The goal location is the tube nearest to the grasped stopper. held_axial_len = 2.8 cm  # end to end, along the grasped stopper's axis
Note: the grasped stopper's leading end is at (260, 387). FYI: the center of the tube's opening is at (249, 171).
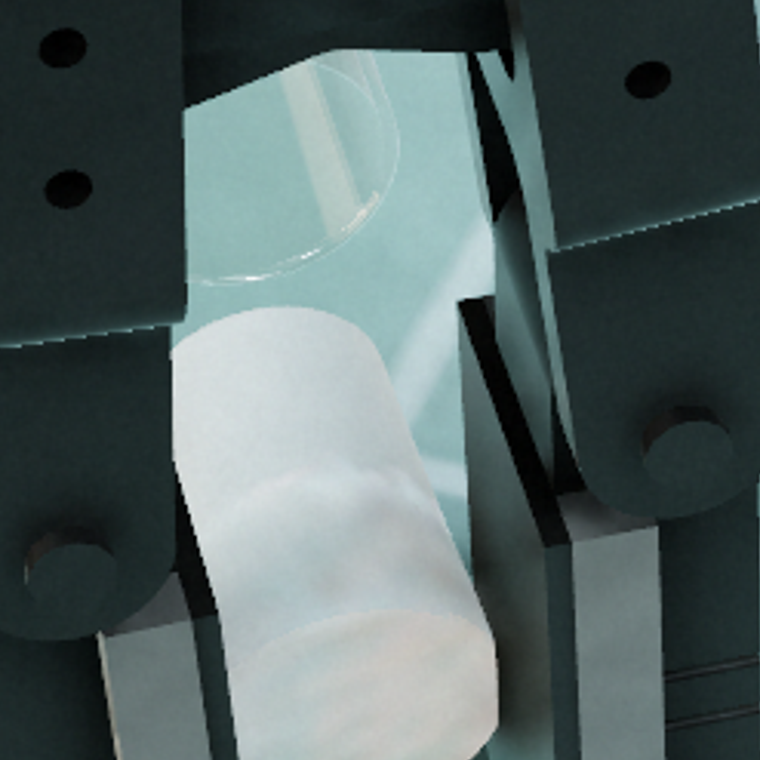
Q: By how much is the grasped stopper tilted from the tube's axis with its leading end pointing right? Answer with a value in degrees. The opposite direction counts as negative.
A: 2
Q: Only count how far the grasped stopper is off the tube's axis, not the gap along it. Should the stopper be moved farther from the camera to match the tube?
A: No
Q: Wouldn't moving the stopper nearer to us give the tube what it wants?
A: Yes
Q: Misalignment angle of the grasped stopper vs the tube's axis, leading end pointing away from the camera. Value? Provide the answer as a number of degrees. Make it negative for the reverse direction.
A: -4
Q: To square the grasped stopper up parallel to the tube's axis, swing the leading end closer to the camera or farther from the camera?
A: Farther
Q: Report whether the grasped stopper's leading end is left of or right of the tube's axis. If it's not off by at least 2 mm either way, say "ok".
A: Left
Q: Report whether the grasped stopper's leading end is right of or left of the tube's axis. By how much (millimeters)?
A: Left, 3.6 mm
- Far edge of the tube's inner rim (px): (280, 269)
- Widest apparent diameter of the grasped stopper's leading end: 249 px
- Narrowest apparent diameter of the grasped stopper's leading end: 164 px
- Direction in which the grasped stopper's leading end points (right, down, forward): [-0.24, -0.73, 0.64]
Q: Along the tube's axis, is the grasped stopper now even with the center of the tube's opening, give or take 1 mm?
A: No
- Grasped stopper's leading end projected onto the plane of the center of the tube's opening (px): (230, 293)
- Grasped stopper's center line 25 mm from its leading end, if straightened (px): (347, 661)
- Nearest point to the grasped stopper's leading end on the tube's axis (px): (279, 264)
